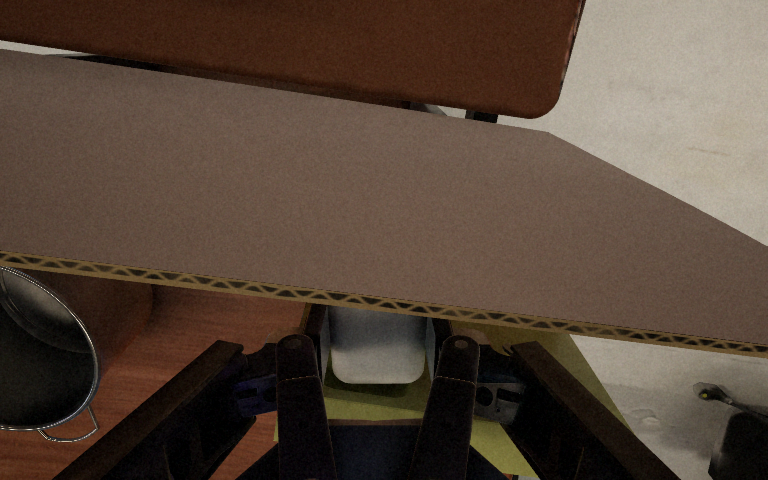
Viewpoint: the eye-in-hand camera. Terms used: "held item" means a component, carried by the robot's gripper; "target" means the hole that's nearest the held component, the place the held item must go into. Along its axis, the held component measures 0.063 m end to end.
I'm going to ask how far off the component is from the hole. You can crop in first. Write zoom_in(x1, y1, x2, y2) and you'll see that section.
zoom_in(240, 260, 460, 480)
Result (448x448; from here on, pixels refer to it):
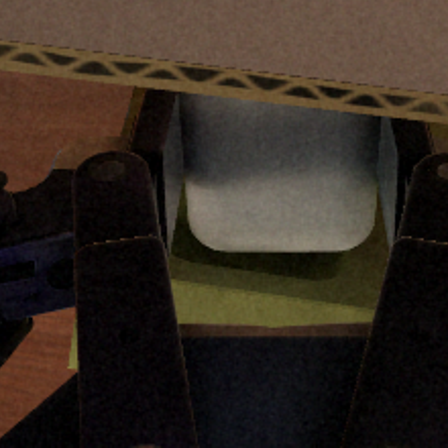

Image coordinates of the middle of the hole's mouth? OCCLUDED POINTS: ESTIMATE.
(254, 228)

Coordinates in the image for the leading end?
(281, 207)

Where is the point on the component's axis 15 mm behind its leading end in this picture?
(281, 158)

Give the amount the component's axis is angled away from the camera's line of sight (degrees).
39.9

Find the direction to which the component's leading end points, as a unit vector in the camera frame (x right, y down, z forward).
[0.00, 0.81, 0.58]

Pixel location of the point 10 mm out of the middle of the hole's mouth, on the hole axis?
(262, 190)

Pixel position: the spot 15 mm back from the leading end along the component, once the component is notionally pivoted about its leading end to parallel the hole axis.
(295, 148)

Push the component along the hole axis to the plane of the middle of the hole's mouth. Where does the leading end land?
(274, 237)

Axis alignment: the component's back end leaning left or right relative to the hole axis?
Left

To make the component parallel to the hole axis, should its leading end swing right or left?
Left

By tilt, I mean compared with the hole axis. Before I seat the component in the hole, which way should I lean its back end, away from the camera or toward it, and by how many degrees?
Away from the camera, by 14.5 degrees.

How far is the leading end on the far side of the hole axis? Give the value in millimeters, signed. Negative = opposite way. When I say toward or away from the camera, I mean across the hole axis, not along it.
-1.2
